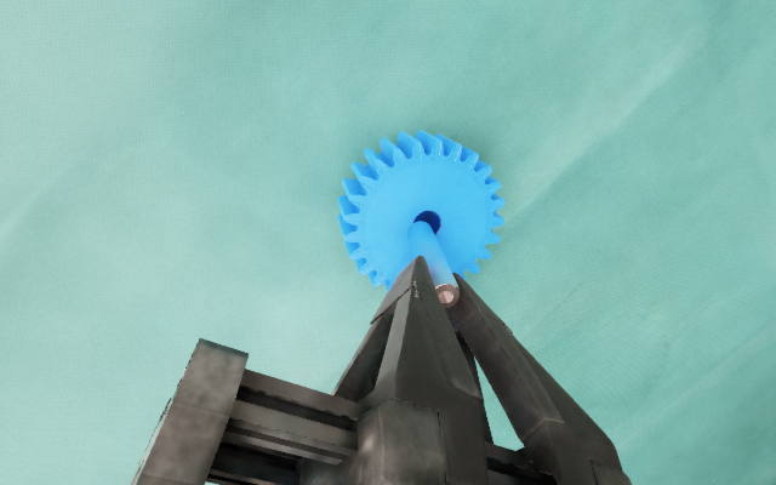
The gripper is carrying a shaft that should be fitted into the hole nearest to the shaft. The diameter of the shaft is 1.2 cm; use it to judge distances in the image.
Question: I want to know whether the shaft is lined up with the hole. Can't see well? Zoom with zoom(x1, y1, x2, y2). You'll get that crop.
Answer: zoom(340, 180, 470, 310)
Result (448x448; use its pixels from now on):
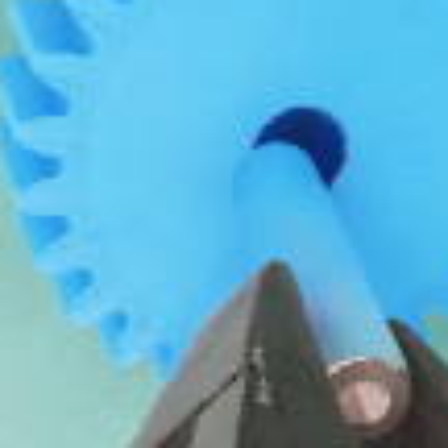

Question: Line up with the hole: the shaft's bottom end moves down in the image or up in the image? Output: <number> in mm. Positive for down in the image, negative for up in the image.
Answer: -1

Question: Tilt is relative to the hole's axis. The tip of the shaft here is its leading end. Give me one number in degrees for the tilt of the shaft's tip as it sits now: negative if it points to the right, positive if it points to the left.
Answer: -4.3°

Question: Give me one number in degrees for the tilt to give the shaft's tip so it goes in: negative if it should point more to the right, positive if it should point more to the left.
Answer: +4.3°

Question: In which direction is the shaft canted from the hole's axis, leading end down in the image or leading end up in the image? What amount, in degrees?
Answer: 7.5° up

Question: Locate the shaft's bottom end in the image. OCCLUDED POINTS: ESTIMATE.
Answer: (272, 180)

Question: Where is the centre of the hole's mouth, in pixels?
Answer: (301, 155)

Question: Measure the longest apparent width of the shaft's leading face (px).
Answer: 88

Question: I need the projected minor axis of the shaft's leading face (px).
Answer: 75

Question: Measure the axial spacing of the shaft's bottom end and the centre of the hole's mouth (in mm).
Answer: 6

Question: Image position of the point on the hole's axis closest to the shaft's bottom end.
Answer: (314, 171)

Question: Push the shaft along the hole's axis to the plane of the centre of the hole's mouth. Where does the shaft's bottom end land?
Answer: (260, 164)
